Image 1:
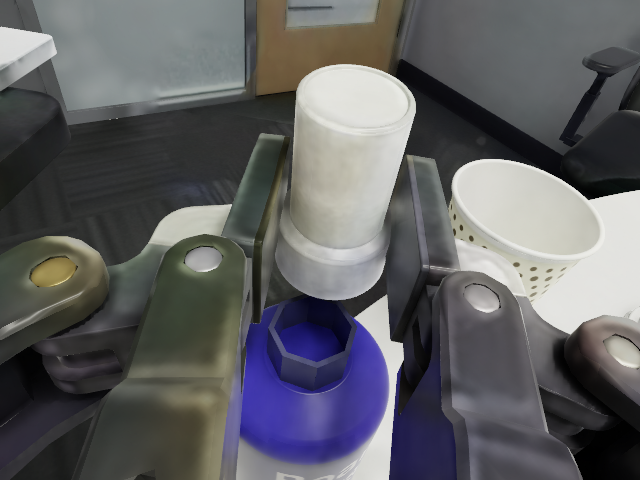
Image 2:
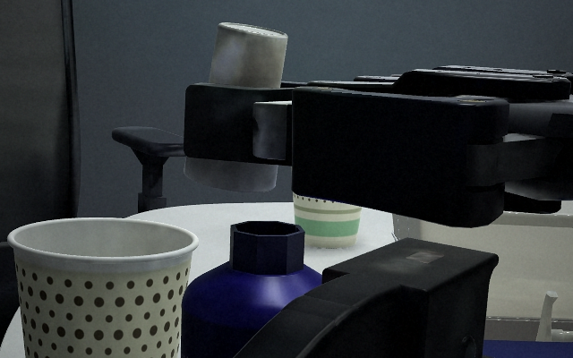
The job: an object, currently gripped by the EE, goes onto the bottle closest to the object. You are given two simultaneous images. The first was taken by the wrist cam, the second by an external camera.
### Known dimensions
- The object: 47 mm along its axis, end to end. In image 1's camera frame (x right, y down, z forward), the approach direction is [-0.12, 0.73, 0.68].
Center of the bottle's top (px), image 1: (313,327)
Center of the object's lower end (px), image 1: (329,253)
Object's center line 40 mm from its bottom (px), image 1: (352,127)
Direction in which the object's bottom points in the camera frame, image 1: [-0.09, 0.62, 0.78]
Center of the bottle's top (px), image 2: (267,228)
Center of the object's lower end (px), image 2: (229,179)
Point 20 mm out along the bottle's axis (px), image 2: (269,163)
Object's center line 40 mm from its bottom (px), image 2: (249,52)
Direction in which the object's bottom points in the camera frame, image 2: [-0.16, 0.96, 0.24]
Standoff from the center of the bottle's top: 13.5 mm
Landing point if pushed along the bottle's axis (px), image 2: (228,221)
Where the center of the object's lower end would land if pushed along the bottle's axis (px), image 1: (323,286)
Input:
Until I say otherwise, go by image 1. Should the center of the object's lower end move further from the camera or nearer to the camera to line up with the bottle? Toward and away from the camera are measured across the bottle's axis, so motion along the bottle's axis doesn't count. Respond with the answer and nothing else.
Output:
Nearer
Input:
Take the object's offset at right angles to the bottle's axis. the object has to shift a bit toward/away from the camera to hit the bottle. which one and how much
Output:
toward, 14.3 mm
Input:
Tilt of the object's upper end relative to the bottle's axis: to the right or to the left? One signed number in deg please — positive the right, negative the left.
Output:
-1
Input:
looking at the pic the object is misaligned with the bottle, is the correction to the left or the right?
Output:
to the left
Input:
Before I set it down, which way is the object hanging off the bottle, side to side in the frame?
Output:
Right
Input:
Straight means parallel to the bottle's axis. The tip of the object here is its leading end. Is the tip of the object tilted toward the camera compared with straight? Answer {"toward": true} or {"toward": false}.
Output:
{"toward": false}
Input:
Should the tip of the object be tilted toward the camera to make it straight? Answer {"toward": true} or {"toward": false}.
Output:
{"toward": true}
